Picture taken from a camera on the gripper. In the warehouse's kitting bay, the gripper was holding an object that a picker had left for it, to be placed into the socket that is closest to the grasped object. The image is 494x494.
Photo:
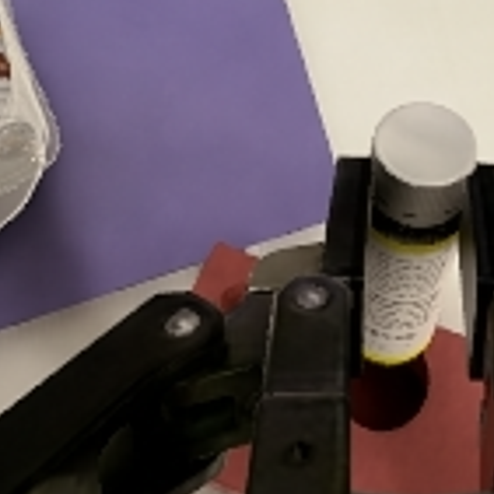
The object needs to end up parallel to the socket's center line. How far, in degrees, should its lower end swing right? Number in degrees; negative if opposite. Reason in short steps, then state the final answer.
Lower end at [388, 322]
50 mm back along its center line: [409, 220]
If it were straight, that would be at [385, 254]
The difference has a component of 23.6 px right
At about 4.6 px/mm, that's 23.6 / 4.6 = 5.1 mm
Its tail end leans asin(5.1 / 50) = 6° that way, so its lower end points left
=> 6
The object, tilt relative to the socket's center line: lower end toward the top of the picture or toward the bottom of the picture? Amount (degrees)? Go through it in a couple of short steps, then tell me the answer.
Lower end at [388, 322]
50 mm back along its center line: [409, 220]
If it were straight, that would be at [385, 254]
The difference has a component of 36.0 px toward the top of the picture
At about 4.45 px/mm, that's 36.0 / 4.45 = 8.1 mm
Its tail end leans asin(8.1 / 50) = 9° that way, so its lower end points toward the bottom of the picture
=> down, 9°
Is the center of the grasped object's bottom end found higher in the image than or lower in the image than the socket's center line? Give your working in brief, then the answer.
Lower end at [388, 322], socket at [383, 379]
Gap along the axis ≈ 19.9 mm
Pushed straight in, it lands at [389, 343]
Its miss has a component of 36.3 px toward the top of the picture
Scale that way ≈ 3.8 px/mm
Offset = 36.3 / 3.8 = 9.6 mm
=> higher
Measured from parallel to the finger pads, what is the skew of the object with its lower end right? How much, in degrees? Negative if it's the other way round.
-4
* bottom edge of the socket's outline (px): [381, 431]
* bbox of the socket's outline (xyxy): [336, 331, 429, 431]
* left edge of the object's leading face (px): [343, 320]
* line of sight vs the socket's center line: 13°
